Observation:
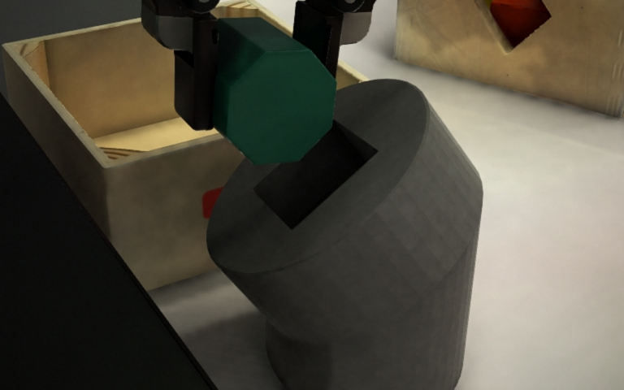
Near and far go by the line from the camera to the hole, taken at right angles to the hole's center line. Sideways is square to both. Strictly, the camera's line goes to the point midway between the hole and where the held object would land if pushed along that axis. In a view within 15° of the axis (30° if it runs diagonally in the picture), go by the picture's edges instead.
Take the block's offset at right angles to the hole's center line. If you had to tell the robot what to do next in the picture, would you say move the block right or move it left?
I'd say move it left.
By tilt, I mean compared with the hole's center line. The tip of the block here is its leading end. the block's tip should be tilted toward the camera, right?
yes
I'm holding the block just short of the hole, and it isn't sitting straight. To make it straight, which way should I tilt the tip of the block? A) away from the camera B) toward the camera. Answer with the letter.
B
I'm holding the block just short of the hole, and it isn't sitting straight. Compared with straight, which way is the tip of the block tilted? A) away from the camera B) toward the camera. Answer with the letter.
A
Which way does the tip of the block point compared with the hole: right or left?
Right
